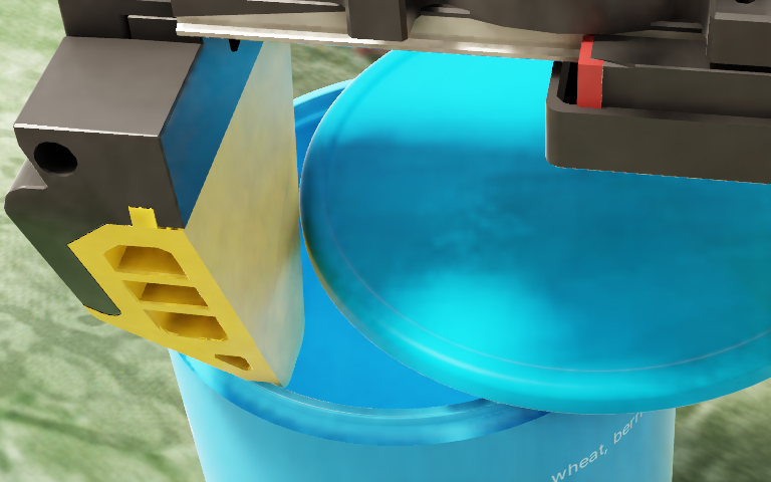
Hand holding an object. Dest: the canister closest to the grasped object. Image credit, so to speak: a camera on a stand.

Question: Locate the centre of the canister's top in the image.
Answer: (412, 223)

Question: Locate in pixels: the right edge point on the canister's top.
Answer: (666, 207)

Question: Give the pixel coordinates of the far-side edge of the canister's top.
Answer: (412, 67)

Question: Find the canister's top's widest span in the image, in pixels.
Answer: 501

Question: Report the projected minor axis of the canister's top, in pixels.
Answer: 347

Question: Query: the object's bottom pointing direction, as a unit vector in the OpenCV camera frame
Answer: [0.09, 0.71, 0.70]

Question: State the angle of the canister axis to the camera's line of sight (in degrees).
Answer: 46

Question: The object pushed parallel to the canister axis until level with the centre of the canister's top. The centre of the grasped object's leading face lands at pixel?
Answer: (592, 229)

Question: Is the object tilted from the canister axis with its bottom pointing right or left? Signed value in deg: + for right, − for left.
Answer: -1

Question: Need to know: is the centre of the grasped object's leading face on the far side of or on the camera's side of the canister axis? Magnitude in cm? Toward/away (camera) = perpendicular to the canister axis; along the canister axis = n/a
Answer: 0.4 cm to the camera's side

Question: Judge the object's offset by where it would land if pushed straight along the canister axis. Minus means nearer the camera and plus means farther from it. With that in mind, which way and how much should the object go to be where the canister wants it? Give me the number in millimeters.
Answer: +4 mm

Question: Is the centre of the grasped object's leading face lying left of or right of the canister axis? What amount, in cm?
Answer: 3.2 cm right

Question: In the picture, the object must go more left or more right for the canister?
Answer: More left

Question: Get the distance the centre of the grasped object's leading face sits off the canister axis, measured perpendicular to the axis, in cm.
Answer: 3.2
